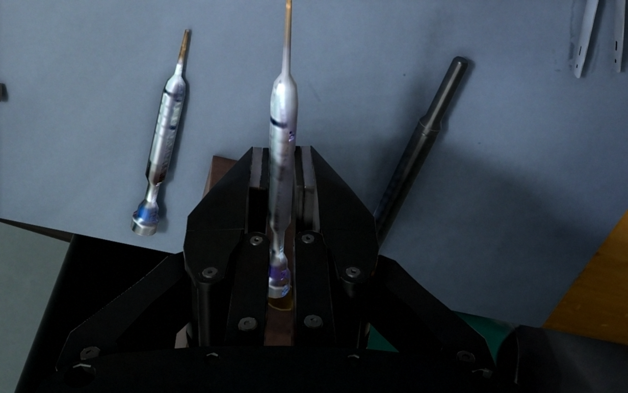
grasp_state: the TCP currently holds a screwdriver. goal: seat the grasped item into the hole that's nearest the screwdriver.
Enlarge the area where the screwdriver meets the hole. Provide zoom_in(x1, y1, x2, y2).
zoom_in(200, 200, 340, 340)
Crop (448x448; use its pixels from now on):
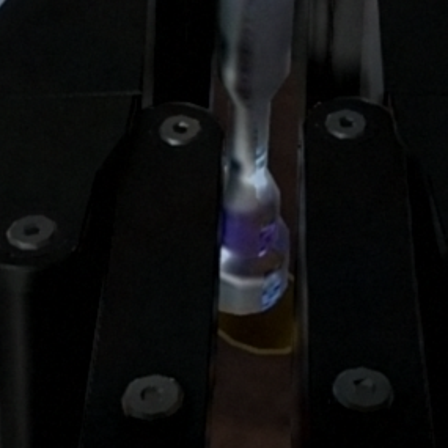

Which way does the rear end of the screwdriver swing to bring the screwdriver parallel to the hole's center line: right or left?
Right

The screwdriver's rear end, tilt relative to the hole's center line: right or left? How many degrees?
Left, 12°

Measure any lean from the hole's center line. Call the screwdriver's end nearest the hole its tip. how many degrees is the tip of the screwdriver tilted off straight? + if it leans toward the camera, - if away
-9°
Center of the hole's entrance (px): (258, 305)
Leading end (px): (240, 277)
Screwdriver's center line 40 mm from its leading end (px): (251, 23)
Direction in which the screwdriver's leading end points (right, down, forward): [-0.07, 0.72, 0.69]
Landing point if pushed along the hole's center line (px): (232, 299)
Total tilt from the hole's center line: 15°
